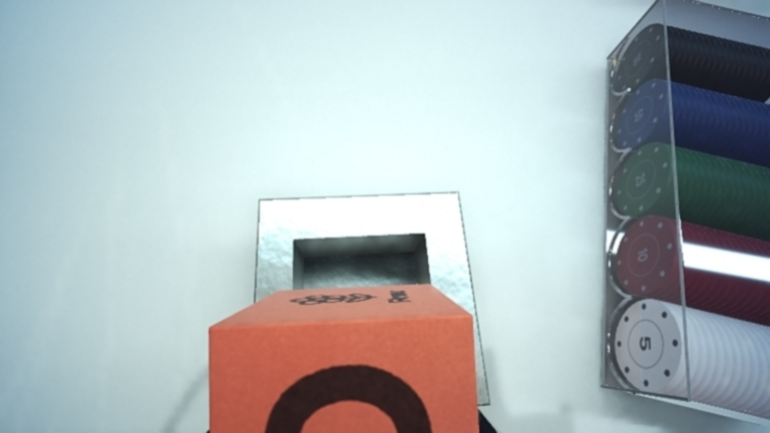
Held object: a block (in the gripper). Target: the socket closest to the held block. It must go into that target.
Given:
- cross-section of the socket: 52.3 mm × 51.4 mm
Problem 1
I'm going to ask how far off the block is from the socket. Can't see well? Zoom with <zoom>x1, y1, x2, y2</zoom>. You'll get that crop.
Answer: <zoom>170, 63, 540, 433</zoom>
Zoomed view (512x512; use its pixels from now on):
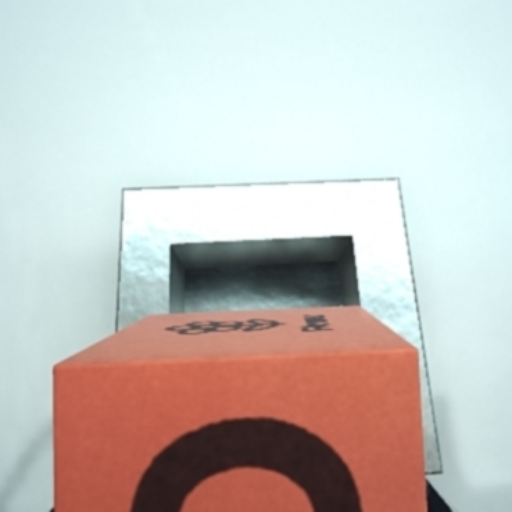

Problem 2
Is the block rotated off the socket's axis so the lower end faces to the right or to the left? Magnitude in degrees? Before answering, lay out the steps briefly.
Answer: Lower end at (259, 416)
30 mm back along its center line: (252, 473)
If it were straight, that would be at (259, 422)
The difference has a component of 5.7 px to the left
At about 5.69 px/mm, that's 5.7 / 5.69 = 1.0 mm
Its top leans asin(1.0 / 30) = 2° that way, so its lower end points to the right
Answer: Right, 2°

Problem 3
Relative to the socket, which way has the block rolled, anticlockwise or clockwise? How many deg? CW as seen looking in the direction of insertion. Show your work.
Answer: Across its lower end, its midline runs from (150, 421) to (365, 410)
Matched to the socket, that would run from (150, 423) to (365, 408)
So it's rolled about 1° clockwise
Answer: Clockwise, 1°

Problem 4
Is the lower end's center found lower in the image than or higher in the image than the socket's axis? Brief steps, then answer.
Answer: Lower end at (259, 416), socket at (267, 330)
Gap along the axis ≈ 11.9 mm
Pushed straight in, it lands at (259, 414)
Its miss has a component of 83.8 px toward the bottom of the picture
Scale that way ≈ 3.99 px/mm
Offset = 83.8 / 3.99 = 21.0 mm
Answer: Lower

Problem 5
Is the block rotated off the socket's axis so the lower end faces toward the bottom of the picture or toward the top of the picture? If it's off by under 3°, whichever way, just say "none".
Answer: Up

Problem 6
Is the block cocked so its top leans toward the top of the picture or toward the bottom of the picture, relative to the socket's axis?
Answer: Down
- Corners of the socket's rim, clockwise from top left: (169, 243), (352, 234), (374, 425), (167, 442)
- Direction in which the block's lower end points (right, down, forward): [-0.03, 0.07, 1.00]
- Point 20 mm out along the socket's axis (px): (268, 320)
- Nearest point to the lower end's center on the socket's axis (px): (268, 324)
